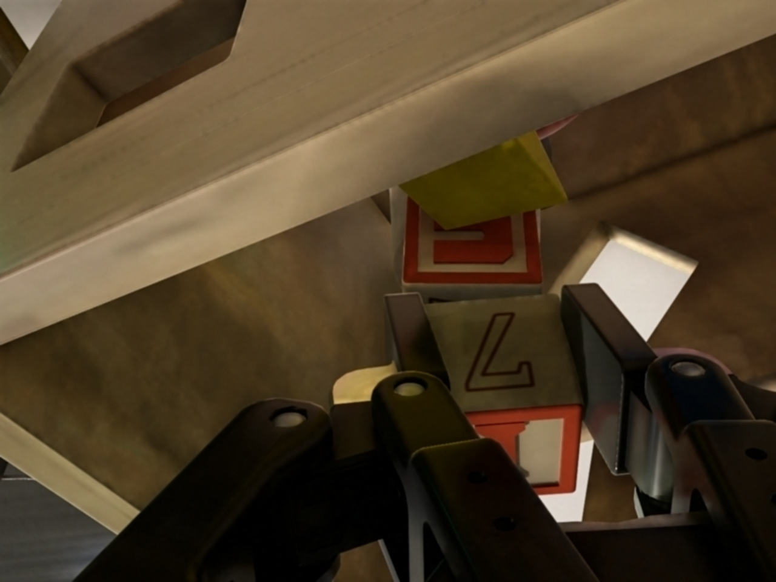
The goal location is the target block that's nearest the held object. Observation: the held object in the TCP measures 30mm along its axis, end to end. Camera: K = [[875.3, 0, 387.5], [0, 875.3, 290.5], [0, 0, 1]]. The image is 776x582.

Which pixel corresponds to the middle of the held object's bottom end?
(488,344)

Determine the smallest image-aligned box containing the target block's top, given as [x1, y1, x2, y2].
[401, 281, 544, 373]

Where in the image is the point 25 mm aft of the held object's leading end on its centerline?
(501,436)

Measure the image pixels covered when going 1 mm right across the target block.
4.5

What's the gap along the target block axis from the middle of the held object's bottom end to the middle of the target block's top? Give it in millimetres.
3.0 mm

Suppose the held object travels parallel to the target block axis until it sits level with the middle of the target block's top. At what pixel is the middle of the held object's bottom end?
(488,334)

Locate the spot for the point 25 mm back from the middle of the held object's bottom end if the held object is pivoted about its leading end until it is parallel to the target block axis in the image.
(491,438)

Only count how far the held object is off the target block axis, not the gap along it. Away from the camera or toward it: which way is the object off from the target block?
away

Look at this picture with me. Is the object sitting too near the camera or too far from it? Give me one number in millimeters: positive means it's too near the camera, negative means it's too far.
-1.6 mm

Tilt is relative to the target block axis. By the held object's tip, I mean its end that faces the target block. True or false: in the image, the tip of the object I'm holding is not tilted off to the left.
False

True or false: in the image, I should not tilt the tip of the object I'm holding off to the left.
True

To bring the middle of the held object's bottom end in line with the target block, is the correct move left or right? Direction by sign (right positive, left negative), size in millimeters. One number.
-3.8

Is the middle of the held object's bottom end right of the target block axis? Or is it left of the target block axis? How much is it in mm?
right, 3.8 mm

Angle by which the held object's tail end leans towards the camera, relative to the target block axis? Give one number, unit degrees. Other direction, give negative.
1

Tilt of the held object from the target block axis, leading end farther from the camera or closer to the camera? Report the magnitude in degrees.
farther, 1°

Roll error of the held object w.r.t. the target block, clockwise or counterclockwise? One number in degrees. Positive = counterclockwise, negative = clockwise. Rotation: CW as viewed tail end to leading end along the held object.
3

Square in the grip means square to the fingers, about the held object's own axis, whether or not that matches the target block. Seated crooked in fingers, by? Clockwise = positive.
-6°

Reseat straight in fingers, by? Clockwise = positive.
+6°

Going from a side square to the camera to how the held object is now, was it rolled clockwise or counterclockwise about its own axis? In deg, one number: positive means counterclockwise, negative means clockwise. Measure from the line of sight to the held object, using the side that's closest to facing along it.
-4
